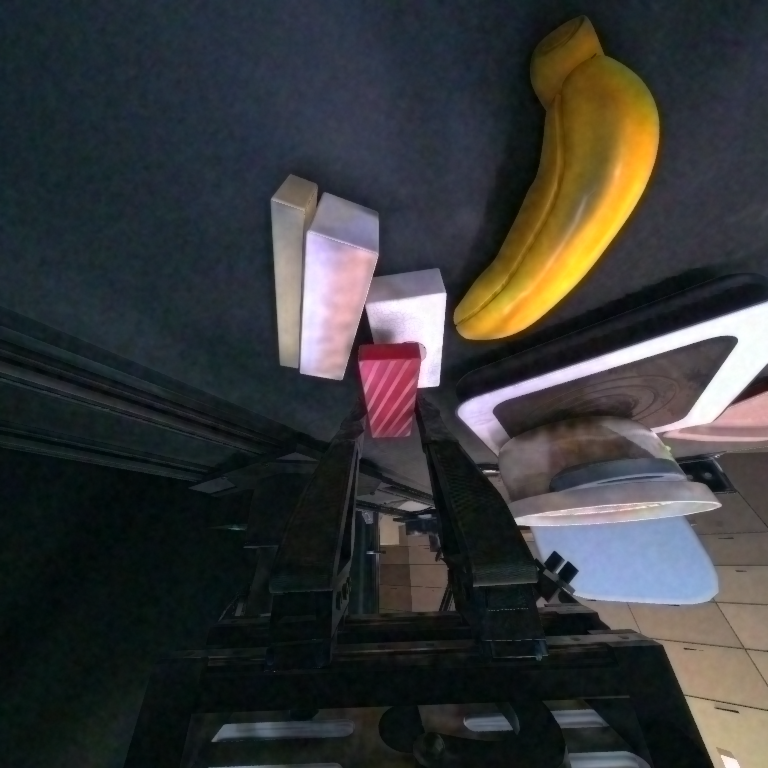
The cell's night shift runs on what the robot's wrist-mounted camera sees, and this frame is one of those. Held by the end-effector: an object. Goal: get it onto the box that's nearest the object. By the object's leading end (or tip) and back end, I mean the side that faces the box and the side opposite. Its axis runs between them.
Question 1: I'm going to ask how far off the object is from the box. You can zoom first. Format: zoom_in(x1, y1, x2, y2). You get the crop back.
zoom_in(330, 320, 450, 440)
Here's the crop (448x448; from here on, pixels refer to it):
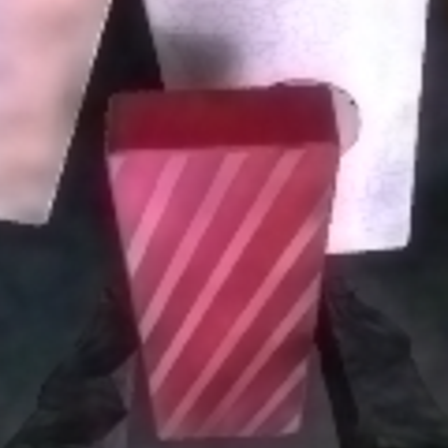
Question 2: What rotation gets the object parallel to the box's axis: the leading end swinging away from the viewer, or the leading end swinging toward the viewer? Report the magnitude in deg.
away, 1°
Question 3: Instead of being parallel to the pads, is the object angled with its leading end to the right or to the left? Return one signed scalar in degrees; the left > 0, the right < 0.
0
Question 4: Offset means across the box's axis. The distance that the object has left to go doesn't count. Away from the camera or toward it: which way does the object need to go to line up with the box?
toward
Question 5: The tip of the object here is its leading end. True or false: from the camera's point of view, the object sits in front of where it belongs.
False
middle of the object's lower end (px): [223, 273]
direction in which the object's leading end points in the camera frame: [-0.03, -0.81, 0.58]
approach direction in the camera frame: [-0.02, -0.81, 0.59]
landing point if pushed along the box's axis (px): [220, 180]
